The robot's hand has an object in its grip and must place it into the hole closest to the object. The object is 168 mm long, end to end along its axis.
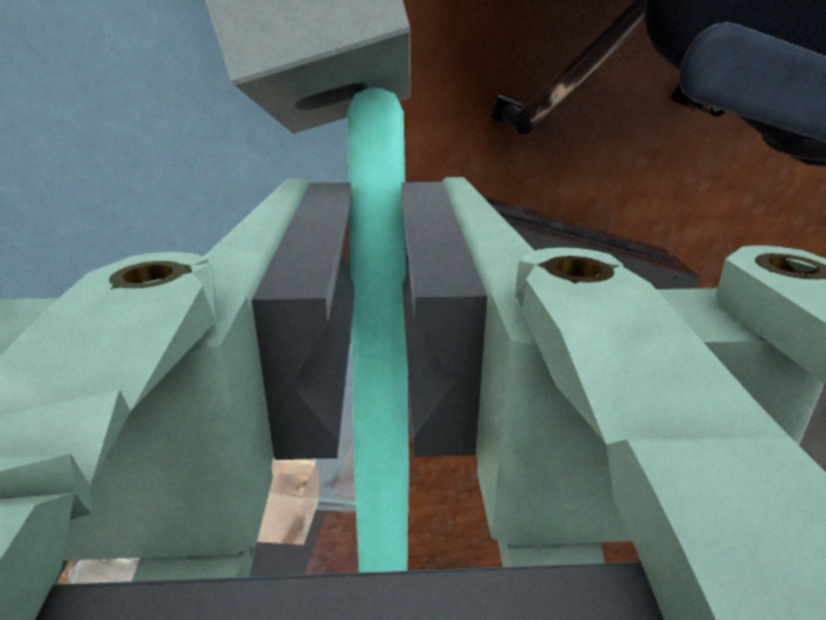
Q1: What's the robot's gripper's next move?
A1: Swing the object's tail end 16° right, pivoting on its leading end. Move the object 8.2 mm left. Then push it straight in.
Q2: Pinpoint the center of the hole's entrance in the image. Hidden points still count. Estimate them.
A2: (331, 97)
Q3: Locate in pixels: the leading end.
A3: (375, 89)
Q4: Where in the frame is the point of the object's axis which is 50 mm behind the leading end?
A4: (379, 354)
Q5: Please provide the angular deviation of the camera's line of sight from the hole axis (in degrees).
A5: 75°
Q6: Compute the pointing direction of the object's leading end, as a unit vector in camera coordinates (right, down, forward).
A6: [0.00, -0.99, -0.14]
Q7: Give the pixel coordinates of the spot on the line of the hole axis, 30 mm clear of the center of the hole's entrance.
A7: (377, 253)
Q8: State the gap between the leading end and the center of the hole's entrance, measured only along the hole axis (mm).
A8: 0.9 mm
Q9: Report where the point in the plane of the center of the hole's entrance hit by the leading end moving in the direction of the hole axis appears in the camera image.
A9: (373, 84)
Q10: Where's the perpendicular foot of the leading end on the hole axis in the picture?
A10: (333, 102)
